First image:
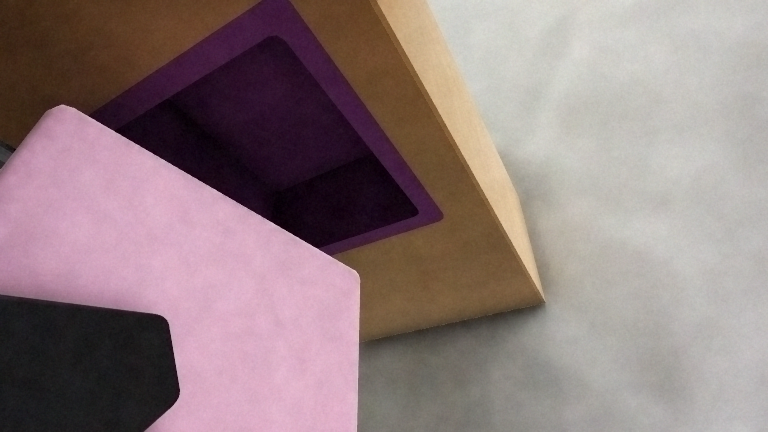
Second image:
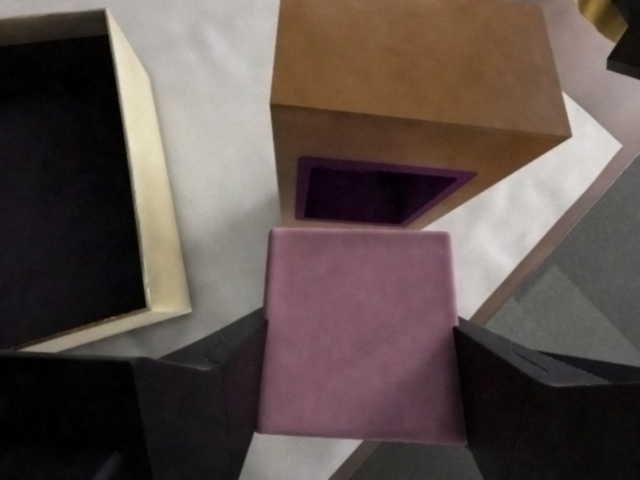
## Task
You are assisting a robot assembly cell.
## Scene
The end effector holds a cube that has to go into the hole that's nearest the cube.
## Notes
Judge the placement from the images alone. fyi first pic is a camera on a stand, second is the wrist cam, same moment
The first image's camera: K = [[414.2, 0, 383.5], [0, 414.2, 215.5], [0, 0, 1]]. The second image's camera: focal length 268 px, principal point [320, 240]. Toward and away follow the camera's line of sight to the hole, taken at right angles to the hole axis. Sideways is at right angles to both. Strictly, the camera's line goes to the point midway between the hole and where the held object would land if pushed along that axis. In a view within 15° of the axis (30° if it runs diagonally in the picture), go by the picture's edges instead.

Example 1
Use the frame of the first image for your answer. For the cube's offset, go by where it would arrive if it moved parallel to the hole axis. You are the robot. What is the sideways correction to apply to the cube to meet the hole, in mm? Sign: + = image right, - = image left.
+17 mm

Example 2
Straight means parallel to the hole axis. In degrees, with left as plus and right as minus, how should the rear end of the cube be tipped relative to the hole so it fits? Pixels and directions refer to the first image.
+2°

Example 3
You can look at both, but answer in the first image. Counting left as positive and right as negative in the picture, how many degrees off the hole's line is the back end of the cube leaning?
-2°

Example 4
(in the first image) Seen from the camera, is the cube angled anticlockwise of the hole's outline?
Yes

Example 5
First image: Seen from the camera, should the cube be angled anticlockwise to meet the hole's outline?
No
